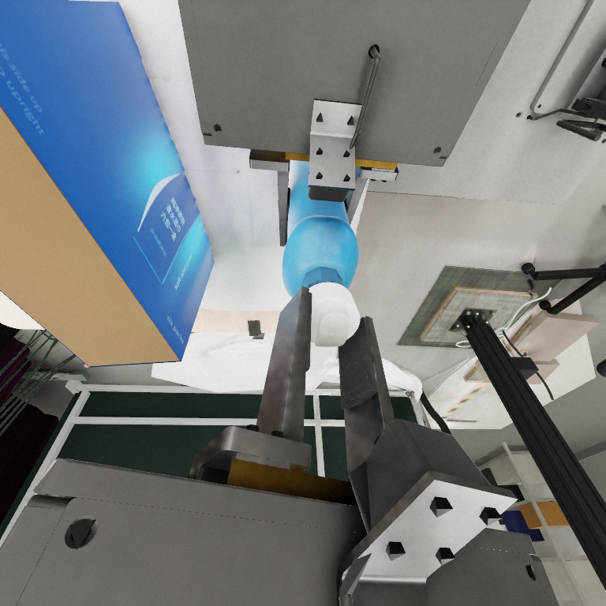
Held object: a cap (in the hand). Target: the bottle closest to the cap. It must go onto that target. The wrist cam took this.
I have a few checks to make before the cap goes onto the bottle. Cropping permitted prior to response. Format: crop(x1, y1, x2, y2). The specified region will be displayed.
crop(270, 230, 430, 390)
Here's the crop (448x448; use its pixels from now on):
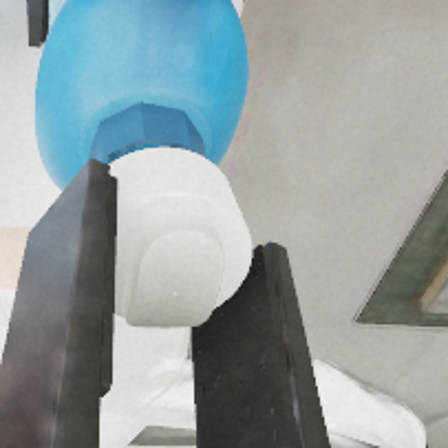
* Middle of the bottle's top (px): [150, 183]
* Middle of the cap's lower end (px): [156, 213]
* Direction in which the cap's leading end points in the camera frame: [-0.07, -0.58, 0.81]
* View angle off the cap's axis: 37°
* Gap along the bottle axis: 14.8 mm
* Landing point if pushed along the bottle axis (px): [150, 164]

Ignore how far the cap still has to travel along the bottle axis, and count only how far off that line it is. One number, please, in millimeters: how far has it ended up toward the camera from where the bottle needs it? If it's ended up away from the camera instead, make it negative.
+5.7 mm

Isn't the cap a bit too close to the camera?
Yes

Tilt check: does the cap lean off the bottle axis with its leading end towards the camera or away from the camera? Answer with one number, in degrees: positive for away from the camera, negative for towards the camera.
+10

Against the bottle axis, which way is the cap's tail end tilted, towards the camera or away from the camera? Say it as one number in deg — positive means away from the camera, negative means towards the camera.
-10
